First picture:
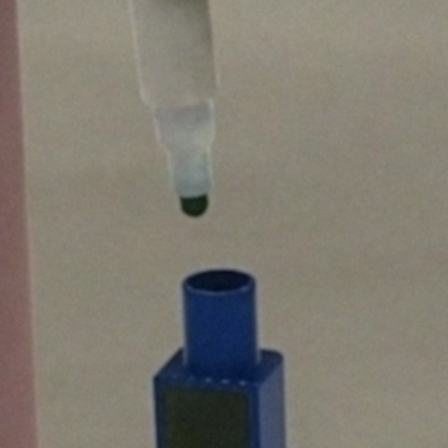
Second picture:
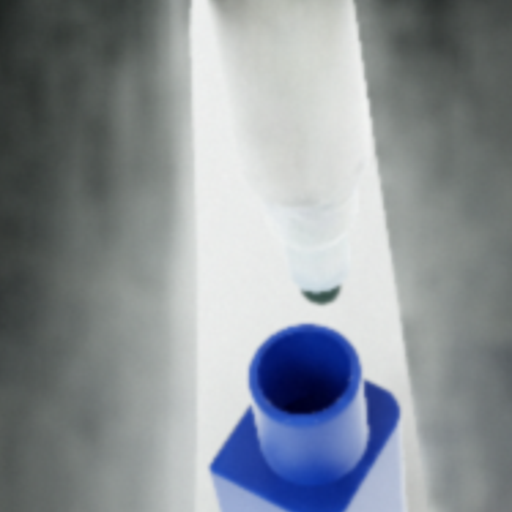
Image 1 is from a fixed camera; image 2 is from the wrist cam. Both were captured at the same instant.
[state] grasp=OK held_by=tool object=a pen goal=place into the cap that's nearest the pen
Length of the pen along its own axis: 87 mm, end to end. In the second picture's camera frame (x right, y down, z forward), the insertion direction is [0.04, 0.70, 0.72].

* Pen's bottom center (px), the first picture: [195, 217]
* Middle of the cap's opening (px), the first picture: [218, 281]
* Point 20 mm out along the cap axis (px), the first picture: [212, 120]
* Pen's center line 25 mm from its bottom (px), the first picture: [171, 18]
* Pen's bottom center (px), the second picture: [323, 296]
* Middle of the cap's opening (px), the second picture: [304, 371]
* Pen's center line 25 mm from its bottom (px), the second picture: [290, 63]
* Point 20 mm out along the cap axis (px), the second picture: [281, 224]
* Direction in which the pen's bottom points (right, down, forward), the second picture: [0.06, 0.75, 0.66]
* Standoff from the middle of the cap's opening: 7.5 mm
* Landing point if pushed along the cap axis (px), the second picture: [329, 348]
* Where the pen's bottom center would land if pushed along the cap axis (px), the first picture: [198, 277]
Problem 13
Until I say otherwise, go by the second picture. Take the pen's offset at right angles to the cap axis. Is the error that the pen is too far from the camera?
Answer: Yes
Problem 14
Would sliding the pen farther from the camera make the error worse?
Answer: Yes
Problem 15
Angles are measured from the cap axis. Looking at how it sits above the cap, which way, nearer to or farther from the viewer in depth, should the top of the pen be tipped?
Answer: Toward the viewer
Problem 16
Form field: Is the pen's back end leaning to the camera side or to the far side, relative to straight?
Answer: The back end leans 5° to the far side.
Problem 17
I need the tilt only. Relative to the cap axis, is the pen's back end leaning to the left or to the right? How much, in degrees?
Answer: 0°
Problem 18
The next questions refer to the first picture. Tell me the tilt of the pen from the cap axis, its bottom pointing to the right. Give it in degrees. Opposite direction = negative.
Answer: 4
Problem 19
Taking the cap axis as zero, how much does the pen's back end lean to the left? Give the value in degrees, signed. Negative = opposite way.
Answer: 4
